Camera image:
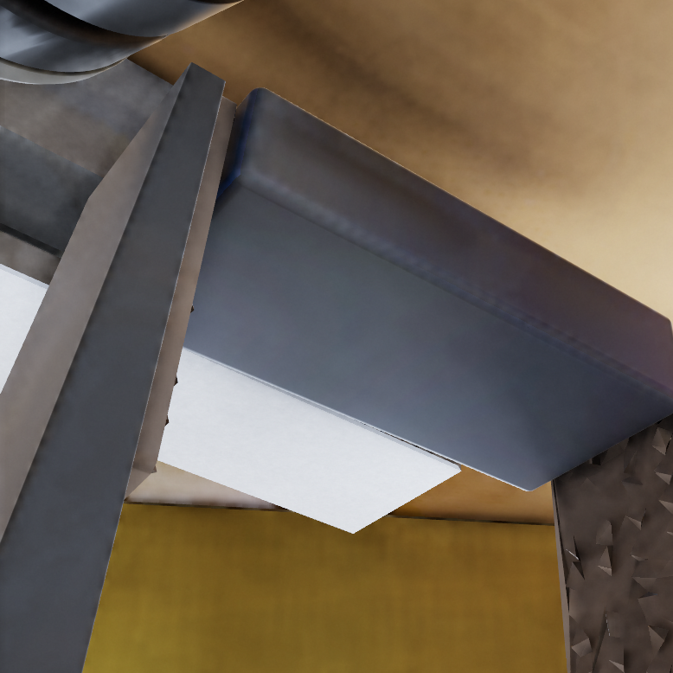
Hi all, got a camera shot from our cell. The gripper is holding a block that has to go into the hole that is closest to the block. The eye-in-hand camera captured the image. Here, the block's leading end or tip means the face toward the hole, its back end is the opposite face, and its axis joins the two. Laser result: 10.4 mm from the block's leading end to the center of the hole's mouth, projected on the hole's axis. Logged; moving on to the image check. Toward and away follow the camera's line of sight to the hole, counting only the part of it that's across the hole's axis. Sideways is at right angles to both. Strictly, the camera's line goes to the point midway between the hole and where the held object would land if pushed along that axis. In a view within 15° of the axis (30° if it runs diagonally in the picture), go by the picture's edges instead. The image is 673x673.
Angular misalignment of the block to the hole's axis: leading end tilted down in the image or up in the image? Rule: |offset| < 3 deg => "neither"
neither
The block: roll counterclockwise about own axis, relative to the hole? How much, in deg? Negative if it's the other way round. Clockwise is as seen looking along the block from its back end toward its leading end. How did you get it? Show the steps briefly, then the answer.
Across its leading end, its midline runs from (118, 272) to (527, 452)
Matched to the hole, that would run from (118, 271) to (527, 453)
So it's rolled about 0°
So: 0
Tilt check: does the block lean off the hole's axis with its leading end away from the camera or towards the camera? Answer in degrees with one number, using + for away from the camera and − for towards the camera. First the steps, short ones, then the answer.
If it were straight, the block would be seen about 46° from end-on
It's seen about 45° from end-on
Its back end leans 46 - 45 = 1° towards the camera, so its leading end points away from the camera
So: 1
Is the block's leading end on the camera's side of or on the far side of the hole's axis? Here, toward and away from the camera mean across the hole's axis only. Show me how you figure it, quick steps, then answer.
Leading end at (345, 372), hole at (117, 233)
Gap along the axis ≈ 10.4 mm
Pushed straight in, it lands at (302, 404)
Its miss has a component of 16.1 px away from the camera
Scale that way ≈ 5.49 px/mm
Offset = 16.1 / 5.49 = 2.9 mm
So: far side
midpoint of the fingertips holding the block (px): (417, 286)
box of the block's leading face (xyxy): [103, 227, 529, 497]
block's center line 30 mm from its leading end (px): (489, 259)
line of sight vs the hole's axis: 42 deg
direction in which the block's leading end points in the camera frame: [-0.62, 0.52, 0.58]
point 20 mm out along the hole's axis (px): (191, 150)
